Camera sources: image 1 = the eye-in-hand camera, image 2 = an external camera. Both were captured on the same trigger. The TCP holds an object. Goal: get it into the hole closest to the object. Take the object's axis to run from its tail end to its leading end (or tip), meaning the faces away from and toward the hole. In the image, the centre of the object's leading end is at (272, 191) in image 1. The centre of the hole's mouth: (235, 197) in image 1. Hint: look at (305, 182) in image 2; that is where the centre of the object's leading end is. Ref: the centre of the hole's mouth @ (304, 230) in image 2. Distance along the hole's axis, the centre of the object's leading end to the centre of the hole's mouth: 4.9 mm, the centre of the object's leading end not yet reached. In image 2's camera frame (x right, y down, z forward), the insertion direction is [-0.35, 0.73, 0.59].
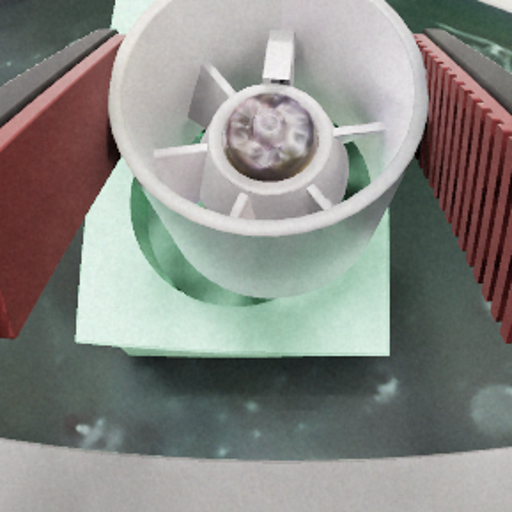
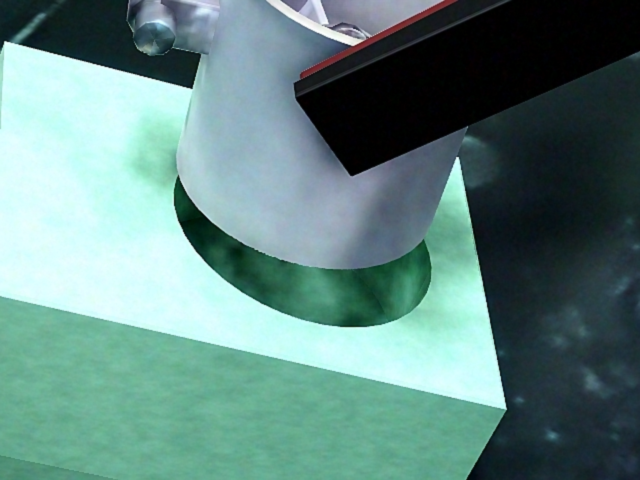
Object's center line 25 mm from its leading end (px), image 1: (270, 150)
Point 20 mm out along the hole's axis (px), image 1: (228, 177)
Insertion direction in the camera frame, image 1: [0.02, 0.32, 0.95]
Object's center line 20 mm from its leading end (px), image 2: (329, 107)
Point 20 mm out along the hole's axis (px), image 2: (338, 158)
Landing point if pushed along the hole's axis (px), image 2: (297, 199)
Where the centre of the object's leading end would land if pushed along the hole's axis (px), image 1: (273, 195)

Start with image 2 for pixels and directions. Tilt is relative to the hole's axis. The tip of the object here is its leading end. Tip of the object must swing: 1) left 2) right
1

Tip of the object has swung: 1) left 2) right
2

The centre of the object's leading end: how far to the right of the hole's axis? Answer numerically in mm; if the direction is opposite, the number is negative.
-4

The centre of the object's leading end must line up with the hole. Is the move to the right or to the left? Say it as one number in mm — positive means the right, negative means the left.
4

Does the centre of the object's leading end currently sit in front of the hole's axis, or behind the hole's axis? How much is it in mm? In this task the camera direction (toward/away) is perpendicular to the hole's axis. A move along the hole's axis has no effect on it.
9 mm behind

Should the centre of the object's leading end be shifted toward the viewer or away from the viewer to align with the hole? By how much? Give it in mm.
9 mm toward

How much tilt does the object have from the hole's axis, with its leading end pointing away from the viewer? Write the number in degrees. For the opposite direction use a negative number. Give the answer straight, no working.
2

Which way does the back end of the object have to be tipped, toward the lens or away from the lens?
Away from the lens

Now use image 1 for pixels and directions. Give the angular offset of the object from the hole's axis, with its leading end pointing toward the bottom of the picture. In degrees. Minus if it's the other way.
6

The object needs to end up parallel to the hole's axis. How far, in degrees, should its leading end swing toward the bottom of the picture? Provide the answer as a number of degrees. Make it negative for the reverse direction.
-6

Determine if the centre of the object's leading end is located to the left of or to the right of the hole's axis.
Right

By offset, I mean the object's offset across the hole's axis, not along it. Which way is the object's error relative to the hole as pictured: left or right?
Right
